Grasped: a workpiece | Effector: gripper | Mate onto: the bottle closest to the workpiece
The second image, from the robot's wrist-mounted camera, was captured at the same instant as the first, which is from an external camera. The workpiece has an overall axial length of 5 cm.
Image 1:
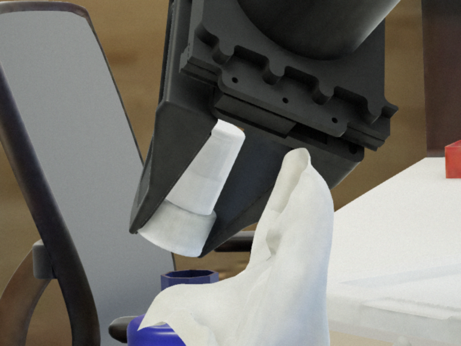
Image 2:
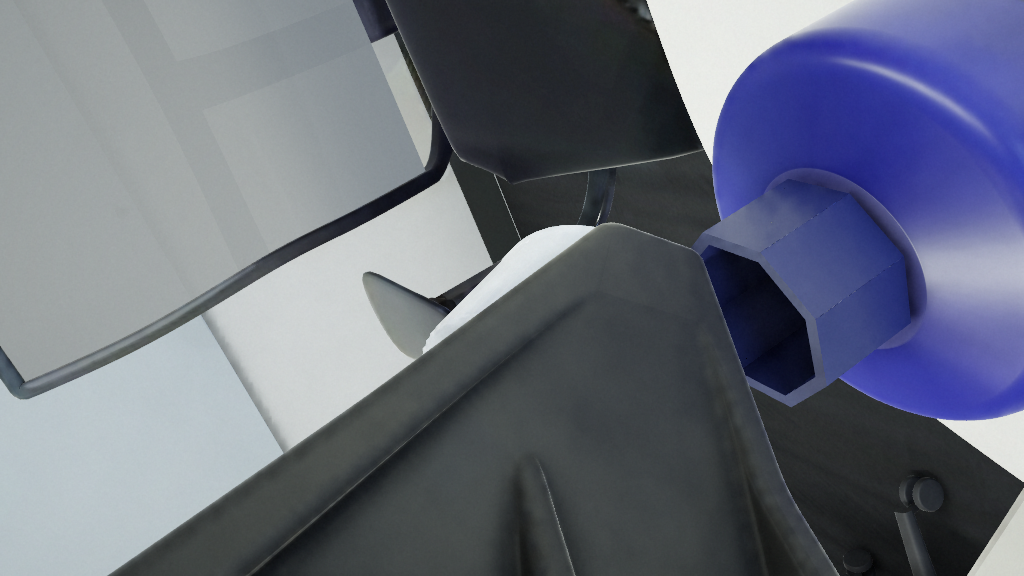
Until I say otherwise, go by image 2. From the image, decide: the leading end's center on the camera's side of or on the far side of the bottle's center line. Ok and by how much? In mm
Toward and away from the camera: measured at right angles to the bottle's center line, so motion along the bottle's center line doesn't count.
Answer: far side, 6.0 mm

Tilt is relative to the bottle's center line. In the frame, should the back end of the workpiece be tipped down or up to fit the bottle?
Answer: up

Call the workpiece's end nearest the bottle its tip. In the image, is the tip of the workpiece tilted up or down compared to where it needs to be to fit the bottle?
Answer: up

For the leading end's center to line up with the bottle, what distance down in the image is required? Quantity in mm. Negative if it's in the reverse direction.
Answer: 8.0

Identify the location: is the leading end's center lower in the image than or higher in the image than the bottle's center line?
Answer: higher

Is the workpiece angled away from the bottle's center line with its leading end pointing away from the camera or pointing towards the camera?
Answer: away
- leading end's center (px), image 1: (167, 239)
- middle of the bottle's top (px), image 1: (189, 273)
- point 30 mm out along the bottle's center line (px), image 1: (185, 196)
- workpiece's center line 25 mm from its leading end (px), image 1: (193, 182)
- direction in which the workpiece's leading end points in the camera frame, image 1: [-0.41, 0.89, 0.22]
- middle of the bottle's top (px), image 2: (747, 321)
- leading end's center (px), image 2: (601, 332)
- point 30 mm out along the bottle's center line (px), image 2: (529, 472)
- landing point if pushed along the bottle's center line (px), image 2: (684, 278)
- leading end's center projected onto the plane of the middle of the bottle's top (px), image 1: (169, 272)

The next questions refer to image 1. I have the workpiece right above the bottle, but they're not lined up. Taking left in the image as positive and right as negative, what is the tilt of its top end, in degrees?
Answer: -26°

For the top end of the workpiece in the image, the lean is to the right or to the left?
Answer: right
